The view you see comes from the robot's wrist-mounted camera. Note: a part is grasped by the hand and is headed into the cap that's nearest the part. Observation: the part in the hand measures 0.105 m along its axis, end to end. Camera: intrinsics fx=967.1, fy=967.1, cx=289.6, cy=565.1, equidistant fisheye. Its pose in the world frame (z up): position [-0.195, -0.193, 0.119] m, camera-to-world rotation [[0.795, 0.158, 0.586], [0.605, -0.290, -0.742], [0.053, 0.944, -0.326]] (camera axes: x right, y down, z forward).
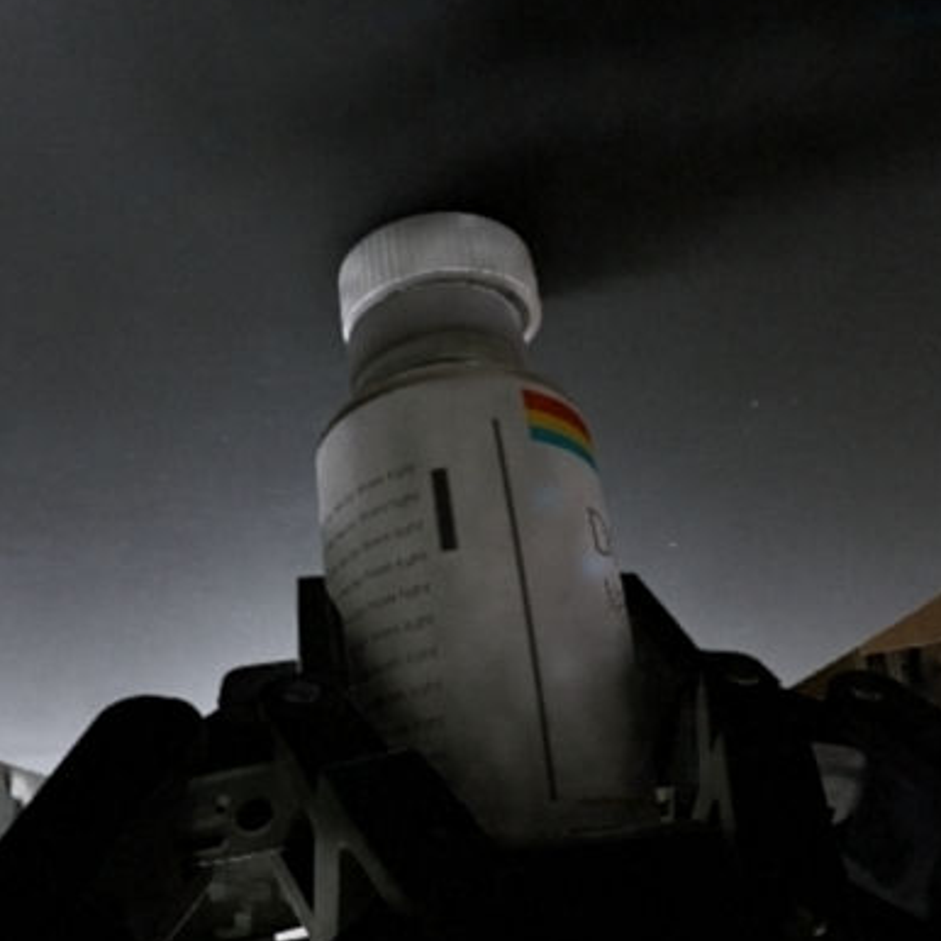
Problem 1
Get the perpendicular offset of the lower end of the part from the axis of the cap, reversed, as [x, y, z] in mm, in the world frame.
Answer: [1.6, 1.3, 0.0]
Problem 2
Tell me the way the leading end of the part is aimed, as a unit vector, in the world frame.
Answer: [0.06, -0.08, -0.99]
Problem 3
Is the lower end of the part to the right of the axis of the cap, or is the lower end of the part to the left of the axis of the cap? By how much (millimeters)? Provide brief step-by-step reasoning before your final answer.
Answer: Leading end at (434, 340), cap at (443, 328)
Gap along the axis ≈ 2.7 mm
Pushed straight in, it lands at (433, 329)
Its miss has a component of 10.3 px to the left
Scale that way ≈ 5.02 px/mm
Offset = 10.3 / 5.02 = 2.1 mm
Answer: Left, 2.1 mm
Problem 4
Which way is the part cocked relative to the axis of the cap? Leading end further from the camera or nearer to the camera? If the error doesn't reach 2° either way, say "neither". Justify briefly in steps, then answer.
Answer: If it were straight, the part would be seen about 59° from end-on
It's seen about 53° from end-on
Its back end leans 59 - 53 = 6° nearer to the camera, so its leading end points further from the camera
Answer: Further
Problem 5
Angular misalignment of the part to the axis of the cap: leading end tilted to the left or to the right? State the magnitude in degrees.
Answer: Left, 1°
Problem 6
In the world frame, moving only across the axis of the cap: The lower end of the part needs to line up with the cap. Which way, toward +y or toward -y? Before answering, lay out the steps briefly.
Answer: Move to the right ≈ 2.0 mm, along [0.65, 0.76, 0.00]
Move further from the camera ≈ 0.3 mm, along [0.76, -0.65, 0.00]
y: 2.0 × 0.76 + 0.3 × -0.65 = 1.3 mm
Answer: +y
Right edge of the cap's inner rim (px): (530, 317)
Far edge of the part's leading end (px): (442, 389)
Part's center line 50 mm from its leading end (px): (470, 571)
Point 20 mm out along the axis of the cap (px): (456, 417)
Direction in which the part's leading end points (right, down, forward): [-0.05, -0.91, 0.42]
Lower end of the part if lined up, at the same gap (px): (445, 340)
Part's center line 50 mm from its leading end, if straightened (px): (465, 582)
